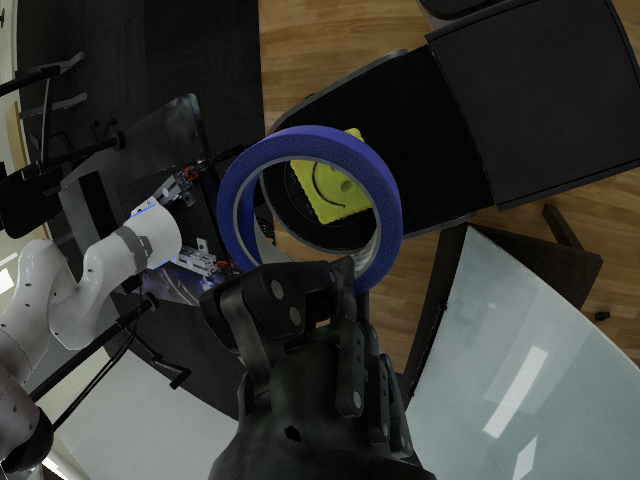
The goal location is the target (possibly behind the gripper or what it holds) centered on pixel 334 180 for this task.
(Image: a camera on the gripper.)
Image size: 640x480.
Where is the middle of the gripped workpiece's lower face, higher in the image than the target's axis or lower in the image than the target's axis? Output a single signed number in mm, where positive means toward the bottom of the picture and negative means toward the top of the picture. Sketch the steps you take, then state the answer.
Leading end at [313, 211], target at [334, 180]
Gap along the axis ≈ 24.5 mm
Pushed straight on, it lands at [330, 198]
Its miss has a component of 18.4 px toward the bottom of the picture
Scale that way ≈ 1.45 px/mm
Offset = 18.4 / 1.45 = 12.7 mm
=> 12.7

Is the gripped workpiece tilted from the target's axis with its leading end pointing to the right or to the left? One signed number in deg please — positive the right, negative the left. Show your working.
Leading end at [313, 211]
20 mm back along its center line: [305, 226]
If it were straight, that would be at [296, 224]
The difference has a component of 8.0 px to the right
At about 1.66 px/mm, that's 8.0 / 1.66 = 4.8 mm
Its back end leans asin(4.8 / 20) = 14° that way, so its leading end points to the left
=> -14

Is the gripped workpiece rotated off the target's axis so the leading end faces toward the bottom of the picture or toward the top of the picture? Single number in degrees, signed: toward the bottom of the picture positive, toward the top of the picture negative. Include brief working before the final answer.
Leading end at [313, 211]
20 mm back along its center line: [305, 226]
If it were straight, that would be at [296, 224]
The difference has a component of 1.6 px toward the bottom of the picture
At about 1.67 px/mm, that's 1.6 / 1.67 = 1.0 mm
Its back end leans asin(1.0 / 20) = 3° that way, so its leading end points toward the top of the picture
=> -3
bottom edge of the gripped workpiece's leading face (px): [315, 279]
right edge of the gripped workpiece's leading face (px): [400, 217]
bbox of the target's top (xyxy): [287, 127, 385, 226]
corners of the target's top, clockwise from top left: [287, 160], [349, 127], [385, 203], [321, 226]
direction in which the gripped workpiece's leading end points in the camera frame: [0.20, -0.50, 0.84]
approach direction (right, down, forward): [0.43, -0.43, 0.80]
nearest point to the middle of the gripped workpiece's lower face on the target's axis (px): [317, 191]
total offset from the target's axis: 13.0 mm
